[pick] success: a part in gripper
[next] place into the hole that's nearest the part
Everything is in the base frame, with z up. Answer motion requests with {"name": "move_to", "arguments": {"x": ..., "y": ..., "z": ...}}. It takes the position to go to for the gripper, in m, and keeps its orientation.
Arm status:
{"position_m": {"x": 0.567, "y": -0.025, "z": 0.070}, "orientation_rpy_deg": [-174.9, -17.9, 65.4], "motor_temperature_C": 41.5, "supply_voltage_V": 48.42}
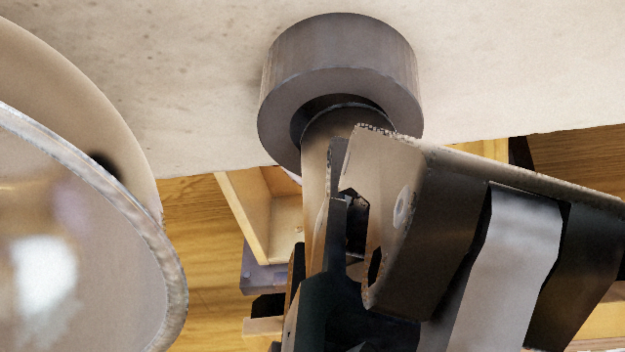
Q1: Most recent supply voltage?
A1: 48.42 V
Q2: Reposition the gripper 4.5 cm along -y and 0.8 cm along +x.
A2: {"name": "move_to", "arguments": {"x": 0.575, "y": -0.070, "z": 0.070}}
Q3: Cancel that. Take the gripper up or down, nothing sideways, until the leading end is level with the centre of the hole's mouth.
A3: {"name": "move_to", "arguments": {"x": 0.567, "y": -0.025, "z": 0.063}}
